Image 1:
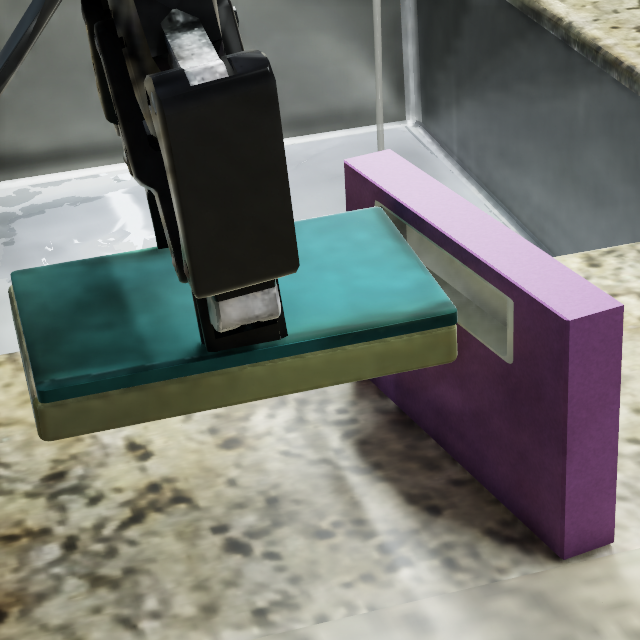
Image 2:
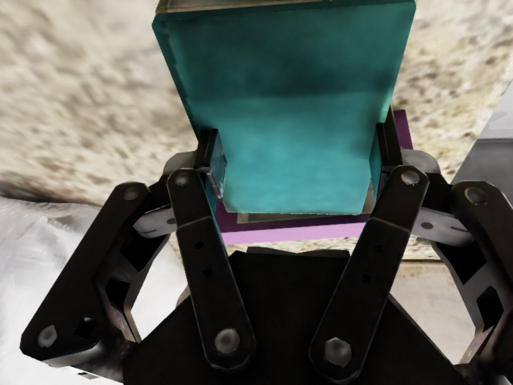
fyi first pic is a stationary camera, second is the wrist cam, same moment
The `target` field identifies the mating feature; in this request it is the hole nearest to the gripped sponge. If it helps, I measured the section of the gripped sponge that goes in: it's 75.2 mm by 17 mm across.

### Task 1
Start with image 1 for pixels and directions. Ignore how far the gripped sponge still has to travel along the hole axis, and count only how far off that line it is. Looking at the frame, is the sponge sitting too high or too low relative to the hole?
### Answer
Too high
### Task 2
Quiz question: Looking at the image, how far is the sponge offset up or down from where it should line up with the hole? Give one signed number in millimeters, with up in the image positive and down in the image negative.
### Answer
+1.1 mm
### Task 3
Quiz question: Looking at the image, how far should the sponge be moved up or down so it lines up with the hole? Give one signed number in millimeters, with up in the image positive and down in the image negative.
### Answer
-1.1 mm
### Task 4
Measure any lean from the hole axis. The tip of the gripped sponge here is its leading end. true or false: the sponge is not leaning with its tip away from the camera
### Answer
true
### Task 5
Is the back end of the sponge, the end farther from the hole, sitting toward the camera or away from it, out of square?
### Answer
Away from it
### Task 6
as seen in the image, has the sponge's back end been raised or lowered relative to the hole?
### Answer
it's been raised.
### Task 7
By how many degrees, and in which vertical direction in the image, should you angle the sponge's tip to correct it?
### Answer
4° up
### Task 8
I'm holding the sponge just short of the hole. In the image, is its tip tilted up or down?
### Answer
Down
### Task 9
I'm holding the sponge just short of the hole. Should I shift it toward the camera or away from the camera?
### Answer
I should shift it away from the camera.
